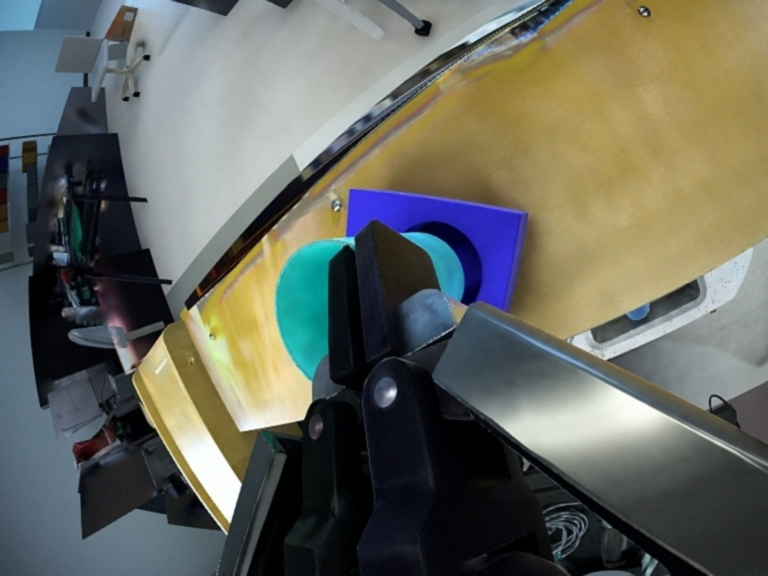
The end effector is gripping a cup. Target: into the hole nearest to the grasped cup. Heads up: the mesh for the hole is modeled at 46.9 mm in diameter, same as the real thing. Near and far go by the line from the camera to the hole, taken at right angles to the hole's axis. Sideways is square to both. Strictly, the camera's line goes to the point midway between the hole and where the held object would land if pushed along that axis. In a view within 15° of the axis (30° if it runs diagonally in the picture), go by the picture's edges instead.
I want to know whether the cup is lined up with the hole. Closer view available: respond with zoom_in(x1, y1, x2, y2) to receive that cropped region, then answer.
zoom_in(350, 210, 550, 410)
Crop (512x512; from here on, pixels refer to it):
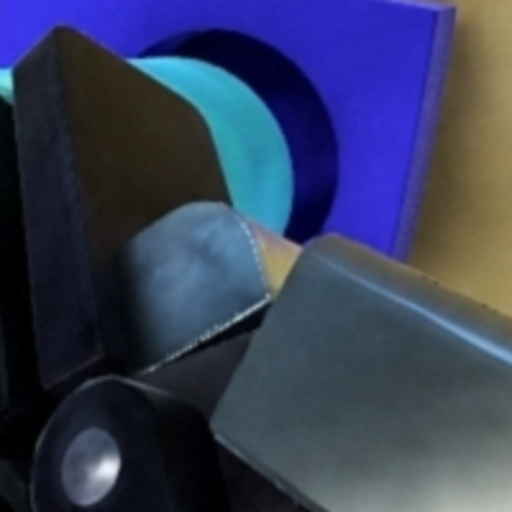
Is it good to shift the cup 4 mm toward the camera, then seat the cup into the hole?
Yes. It's already straight, so go ahead.
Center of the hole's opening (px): (212, 159)
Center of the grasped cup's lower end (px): (180, 177)
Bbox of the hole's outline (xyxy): [99, 29, 337, 283]
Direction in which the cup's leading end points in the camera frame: [0.49, -0.23, 0.84]
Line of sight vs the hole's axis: 24°
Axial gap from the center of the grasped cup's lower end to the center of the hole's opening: 7 mm
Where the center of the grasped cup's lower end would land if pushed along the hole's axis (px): (196, 168)
